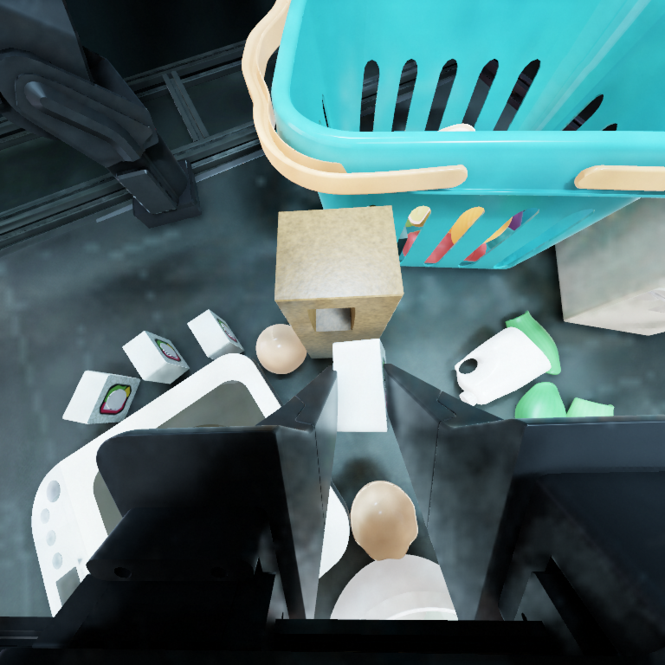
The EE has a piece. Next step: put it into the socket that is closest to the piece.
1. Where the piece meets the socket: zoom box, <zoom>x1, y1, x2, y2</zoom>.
<zoom>250, 250, 470, 470</zoom>
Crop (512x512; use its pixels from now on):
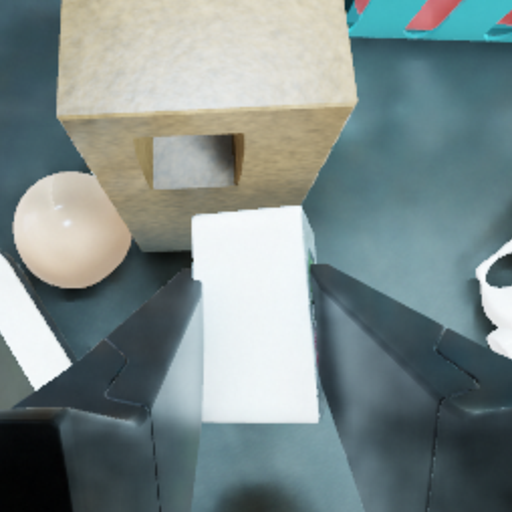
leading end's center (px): (258, 224)
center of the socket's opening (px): (191, 165)
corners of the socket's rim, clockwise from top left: (130, 138), (247, 132), (239, 185), (149, 189)
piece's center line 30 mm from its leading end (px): (268, 377)
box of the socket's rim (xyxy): [130, 132, 247, 189]
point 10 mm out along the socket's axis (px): (193, 208)
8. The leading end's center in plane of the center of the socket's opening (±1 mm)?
no
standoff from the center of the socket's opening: 1.5 cm
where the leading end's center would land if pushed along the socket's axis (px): (253, 157)
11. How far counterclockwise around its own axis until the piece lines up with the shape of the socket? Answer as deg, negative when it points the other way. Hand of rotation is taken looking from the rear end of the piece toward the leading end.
-14
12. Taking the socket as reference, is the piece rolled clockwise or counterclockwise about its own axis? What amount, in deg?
counterclockwise, 14°
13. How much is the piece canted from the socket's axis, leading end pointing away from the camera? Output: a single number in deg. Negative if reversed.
-3
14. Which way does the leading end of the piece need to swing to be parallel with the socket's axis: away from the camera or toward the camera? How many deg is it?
away, 3°
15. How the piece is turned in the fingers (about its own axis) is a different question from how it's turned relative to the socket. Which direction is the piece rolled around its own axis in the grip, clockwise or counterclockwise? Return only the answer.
counterclockwise
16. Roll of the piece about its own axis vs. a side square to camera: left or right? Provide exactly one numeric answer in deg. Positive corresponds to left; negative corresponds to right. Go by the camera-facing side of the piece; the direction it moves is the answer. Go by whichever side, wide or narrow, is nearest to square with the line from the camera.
9
